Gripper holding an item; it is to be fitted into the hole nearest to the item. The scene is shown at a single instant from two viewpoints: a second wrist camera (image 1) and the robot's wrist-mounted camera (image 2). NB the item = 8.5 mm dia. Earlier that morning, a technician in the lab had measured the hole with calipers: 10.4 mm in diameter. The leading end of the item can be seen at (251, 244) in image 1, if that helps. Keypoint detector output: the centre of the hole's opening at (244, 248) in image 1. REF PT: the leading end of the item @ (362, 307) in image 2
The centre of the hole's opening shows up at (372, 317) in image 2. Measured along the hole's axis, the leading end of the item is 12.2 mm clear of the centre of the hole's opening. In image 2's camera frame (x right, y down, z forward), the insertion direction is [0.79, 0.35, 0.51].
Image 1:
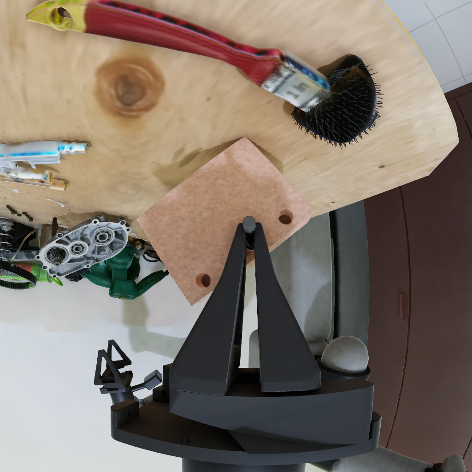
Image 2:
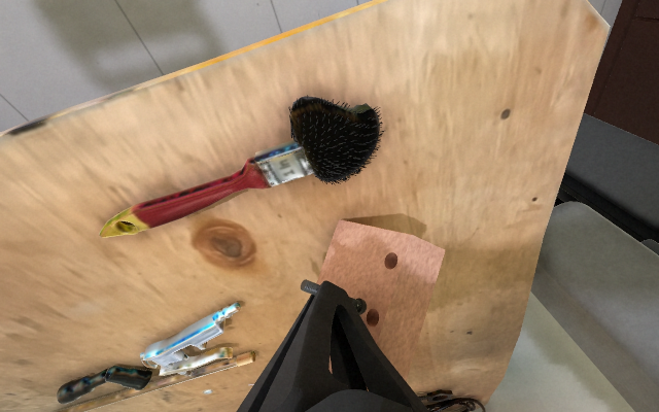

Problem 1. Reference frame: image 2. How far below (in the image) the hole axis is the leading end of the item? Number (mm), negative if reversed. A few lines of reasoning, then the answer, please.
Leading end at (362, 307), hole at (372, 317)
Gap along the axis ≈ 12.2 mm
Pushed straight in, it lands at (377, 311)
Its miss has a component of 7.4 px up in the image
Scale that way ≈ 1.8 px/mm
Offset = 7.4 / 1.8 = 4.1 mm
Final answer: -4.1
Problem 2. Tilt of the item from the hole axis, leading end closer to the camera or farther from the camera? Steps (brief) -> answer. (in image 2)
If it were straight, the item would be seen about 47° from end-on
It's seen about 49° from end-on
Its back end leans 49 - 47 = 2° farther from the camera, so its leading end points closer to the camera
Final answer: Closer
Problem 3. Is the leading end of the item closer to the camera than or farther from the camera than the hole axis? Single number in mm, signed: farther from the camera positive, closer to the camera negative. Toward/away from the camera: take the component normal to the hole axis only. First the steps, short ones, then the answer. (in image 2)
Leading end at (362, 307), hole at (372, 317)
Gap along the axis ≈ 12.2 mm
Pushed straight in, it lands at (377, 311)
Its miss has a component of 4.4 px closer to the camera
Scale that way ≈ 1.24 px/mm
Offset = 4.4 / 1.24 = 3.5 mm
Final answer: -3.5
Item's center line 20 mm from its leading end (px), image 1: (250, 235)
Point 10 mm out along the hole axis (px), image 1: (242, 246)
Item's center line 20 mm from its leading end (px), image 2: (335, 297)
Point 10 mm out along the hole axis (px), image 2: (360, 315)
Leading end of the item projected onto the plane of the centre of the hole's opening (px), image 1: (252, 247)
